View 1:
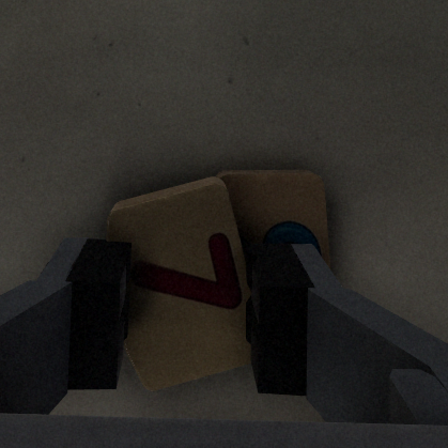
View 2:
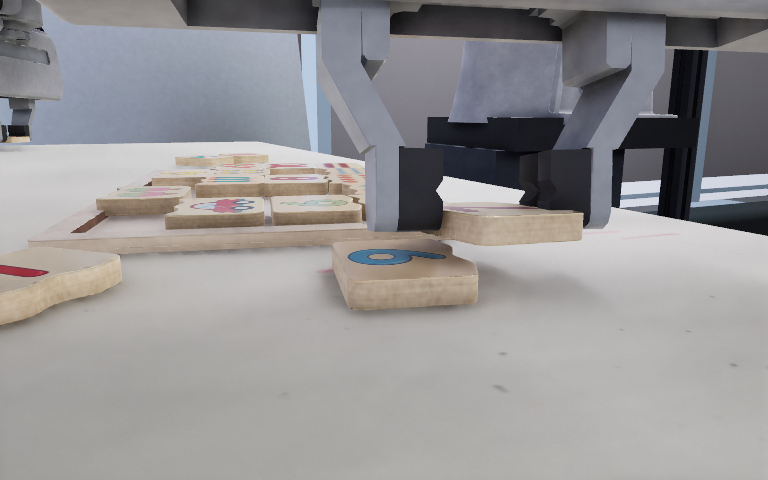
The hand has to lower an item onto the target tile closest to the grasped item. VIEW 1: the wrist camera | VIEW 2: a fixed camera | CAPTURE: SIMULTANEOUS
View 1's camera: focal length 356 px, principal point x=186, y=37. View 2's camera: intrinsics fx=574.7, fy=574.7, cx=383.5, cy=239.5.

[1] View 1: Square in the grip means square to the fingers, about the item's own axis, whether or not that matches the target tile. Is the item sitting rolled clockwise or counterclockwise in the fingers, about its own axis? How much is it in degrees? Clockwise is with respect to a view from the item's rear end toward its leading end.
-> 16 deg counterclockwise
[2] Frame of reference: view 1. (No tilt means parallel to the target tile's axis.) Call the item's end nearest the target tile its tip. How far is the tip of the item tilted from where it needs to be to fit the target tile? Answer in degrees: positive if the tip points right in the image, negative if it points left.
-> +2°
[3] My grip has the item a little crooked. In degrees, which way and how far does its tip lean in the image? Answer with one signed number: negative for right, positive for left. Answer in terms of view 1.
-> -2°
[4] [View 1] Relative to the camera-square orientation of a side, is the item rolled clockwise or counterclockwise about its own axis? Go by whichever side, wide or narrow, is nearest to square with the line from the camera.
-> counterclockwise
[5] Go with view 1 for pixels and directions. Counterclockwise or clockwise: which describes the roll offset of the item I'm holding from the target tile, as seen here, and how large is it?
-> Counterclockwise, 14°.
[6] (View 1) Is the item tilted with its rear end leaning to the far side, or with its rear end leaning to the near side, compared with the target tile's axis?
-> far side
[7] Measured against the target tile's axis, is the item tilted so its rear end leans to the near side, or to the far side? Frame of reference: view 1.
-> far side
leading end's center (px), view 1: x=181, y=270
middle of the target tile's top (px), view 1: x=271, y=253
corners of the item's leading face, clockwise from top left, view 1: x=102, y=205, x=222, y=173, x=264, y=337, x=138, y=372
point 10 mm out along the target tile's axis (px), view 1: x=283, y=272
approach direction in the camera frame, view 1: [-0.02, 0.19, 0.98]
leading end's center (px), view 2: x=489, y=233
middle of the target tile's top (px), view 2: x=401, y=256
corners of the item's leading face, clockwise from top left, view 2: x=400, y=227, x=494, y=223, x=593, y=239, x=482, y=247
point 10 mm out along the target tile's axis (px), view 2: x=401, y=211
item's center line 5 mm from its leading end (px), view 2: x=490, y=211
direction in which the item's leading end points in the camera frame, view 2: [-0.01, 0.99, 0.13]
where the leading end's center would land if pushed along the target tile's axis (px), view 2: x=489, y=250
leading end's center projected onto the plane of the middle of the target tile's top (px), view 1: x=181, y=262
